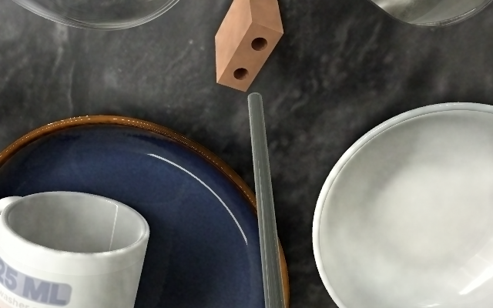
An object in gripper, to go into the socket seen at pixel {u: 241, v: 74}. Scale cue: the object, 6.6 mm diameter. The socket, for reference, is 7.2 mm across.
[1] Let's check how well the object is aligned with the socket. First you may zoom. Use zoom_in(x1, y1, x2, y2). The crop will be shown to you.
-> zoom_in(200, 50, 310, 160)
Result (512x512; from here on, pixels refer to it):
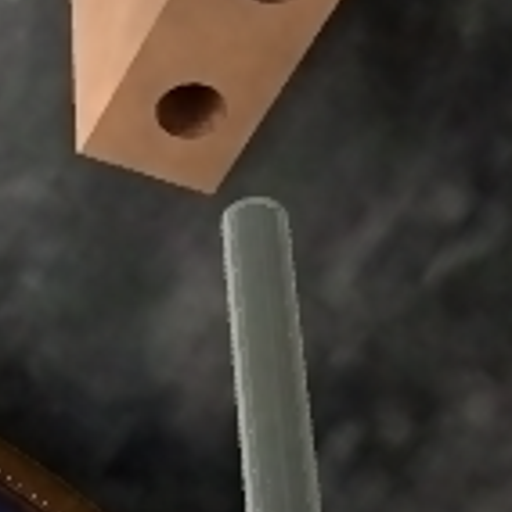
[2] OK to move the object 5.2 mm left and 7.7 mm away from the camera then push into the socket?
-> Not yet. That move goes the wrong way. Shift the object 5.2 mm left and 7.7 mm toward the camera. Then slide it straight in.
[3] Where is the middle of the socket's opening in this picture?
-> (191, 111)
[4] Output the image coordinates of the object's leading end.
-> (254, 220)
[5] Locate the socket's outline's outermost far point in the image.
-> (194, 138)
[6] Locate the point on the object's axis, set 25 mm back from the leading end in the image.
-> (273, 407)
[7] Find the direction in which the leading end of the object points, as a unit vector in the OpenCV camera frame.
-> [-0.06, -0.78, 0.63]
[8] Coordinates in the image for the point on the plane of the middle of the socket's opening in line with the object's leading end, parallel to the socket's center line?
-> (248, 162)
